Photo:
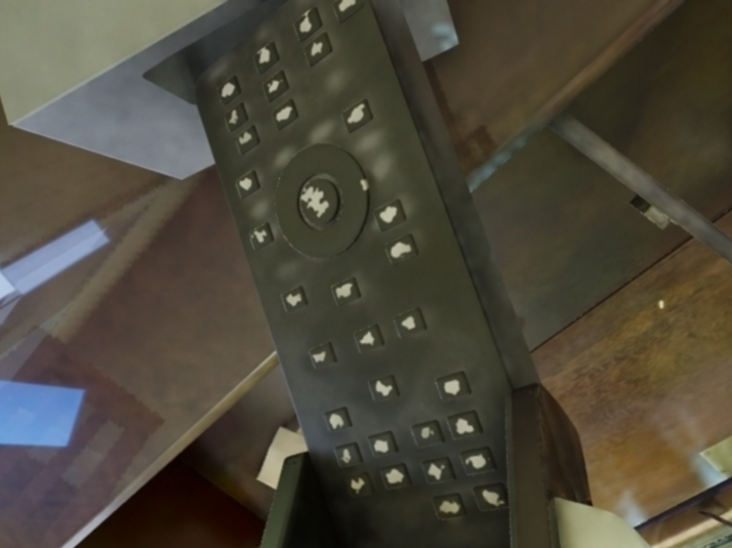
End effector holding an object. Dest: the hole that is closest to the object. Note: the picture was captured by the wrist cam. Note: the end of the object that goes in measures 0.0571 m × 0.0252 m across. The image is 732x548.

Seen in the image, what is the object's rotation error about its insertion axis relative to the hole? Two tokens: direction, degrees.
anticlockwise 15
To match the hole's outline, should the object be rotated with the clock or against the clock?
with
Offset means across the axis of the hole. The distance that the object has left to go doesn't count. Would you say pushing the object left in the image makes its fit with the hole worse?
No
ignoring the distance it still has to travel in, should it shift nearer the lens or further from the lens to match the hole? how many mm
further from the lens, 2.9 mm
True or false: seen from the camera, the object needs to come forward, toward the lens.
False
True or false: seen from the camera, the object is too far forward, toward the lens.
True
